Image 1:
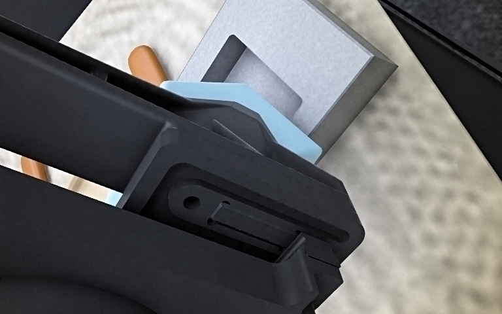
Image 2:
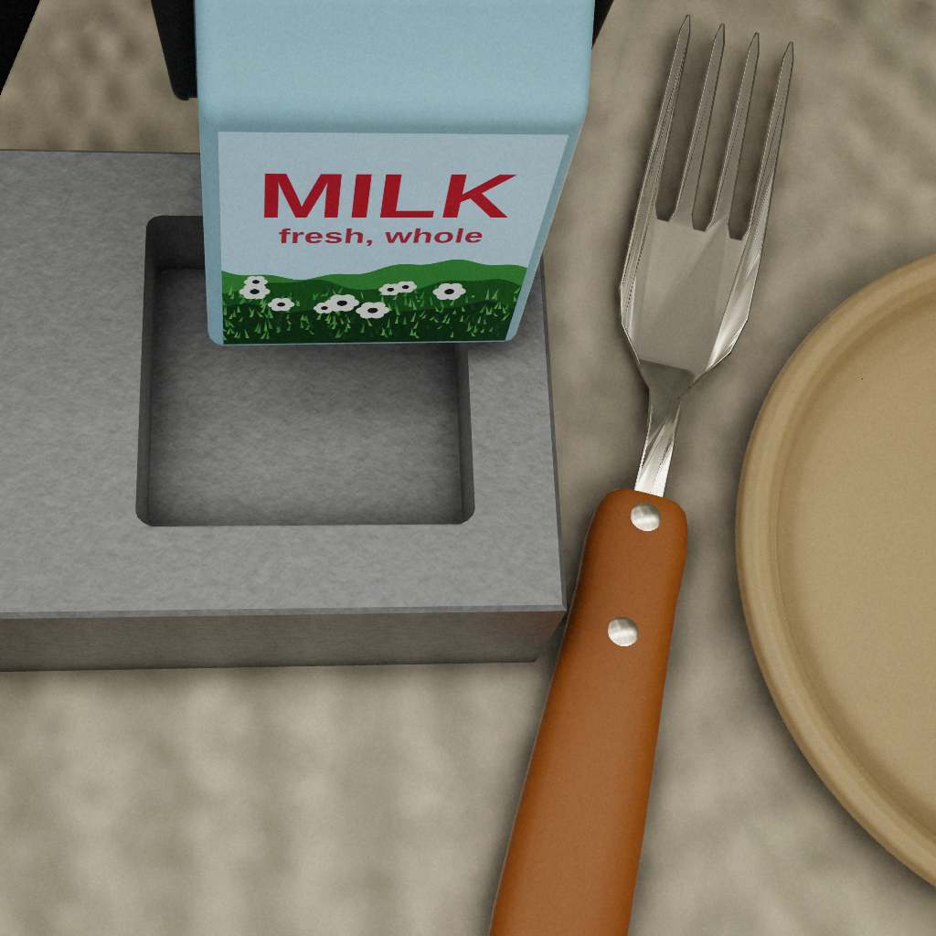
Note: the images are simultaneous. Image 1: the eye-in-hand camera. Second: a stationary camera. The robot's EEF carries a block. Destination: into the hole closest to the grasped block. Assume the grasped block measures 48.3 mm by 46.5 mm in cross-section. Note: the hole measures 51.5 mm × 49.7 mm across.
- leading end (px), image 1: [256, 155]
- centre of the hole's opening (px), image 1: [236, 107]
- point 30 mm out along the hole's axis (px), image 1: [195, 103]
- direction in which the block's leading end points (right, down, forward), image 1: [0.52, -0.11, 0.85]
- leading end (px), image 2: [355, 214]
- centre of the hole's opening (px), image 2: [306, 365]
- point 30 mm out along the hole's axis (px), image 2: [307, 272]
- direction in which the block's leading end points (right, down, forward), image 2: [-0.13, 0.42, 0.90]
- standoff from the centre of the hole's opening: 3.0 mm
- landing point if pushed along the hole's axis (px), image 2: [354, 224]
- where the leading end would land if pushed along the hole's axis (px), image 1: [260, 155]
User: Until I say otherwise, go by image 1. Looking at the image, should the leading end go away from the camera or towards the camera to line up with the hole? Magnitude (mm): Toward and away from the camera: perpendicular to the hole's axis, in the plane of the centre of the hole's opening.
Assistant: 14.0 mm away
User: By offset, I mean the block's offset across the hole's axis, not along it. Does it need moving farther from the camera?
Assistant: Yes.
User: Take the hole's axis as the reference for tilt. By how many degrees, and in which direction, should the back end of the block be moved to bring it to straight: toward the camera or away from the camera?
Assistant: 2°, away from the camera
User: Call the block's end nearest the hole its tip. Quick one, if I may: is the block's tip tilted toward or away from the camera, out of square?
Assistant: Away
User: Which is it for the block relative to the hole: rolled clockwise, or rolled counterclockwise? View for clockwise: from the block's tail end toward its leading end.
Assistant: counterclockwise
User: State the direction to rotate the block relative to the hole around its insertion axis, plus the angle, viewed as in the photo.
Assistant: clockwise, 2°
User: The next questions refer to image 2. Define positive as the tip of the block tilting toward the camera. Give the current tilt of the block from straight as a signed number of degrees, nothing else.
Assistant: 5
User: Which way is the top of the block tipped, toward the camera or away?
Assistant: away
